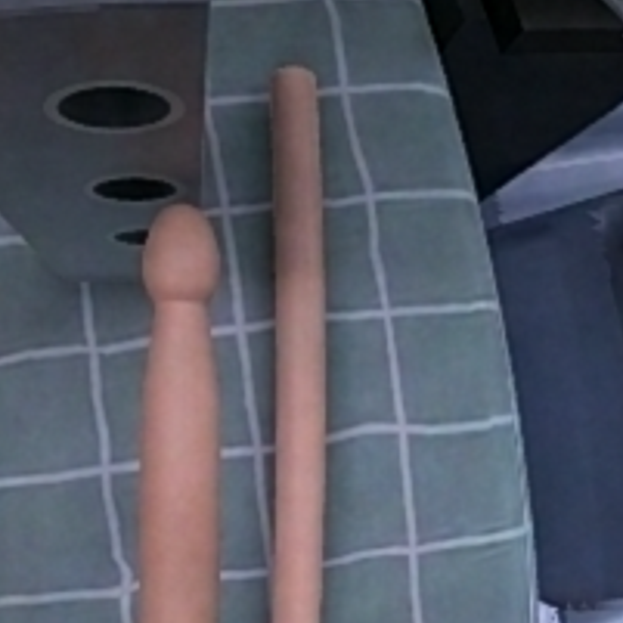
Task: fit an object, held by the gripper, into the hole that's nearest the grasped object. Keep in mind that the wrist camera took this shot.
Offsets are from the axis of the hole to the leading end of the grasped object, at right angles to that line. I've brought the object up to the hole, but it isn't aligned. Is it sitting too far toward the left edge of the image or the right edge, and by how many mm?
The right edge, 8.6 mm
